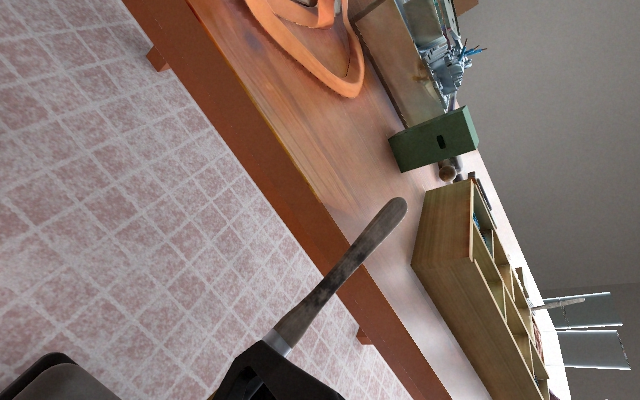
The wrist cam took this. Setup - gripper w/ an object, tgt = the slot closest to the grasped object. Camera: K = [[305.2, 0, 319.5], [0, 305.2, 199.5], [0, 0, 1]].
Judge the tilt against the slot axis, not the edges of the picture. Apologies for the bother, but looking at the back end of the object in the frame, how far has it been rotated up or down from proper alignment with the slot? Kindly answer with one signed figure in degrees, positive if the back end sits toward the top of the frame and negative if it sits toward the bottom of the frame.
-20°
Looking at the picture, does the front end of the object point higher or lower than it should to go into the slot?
higher
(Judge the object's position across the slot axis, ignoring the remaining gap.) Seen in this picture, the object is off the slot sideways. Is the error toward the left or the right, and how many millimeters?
Toward the right, 6.5 mm
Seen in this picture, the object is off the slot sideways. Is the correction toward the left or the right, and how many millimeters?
Toward the left, 6.5 mm
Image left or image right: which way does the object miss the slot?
Image right
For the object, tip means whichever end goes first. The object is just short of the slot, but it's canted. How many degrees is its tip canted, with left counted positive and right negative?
-14°
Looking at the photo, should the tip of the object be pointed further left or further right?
It should be pointed further left.
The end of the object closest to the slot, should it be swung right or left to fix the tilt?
It should be swung left.
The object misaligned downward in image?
No
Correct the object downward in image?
Yes
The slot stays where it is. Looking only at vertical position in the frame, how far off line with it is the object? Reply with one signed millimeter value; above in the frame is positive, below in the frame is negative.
+3.8 mm
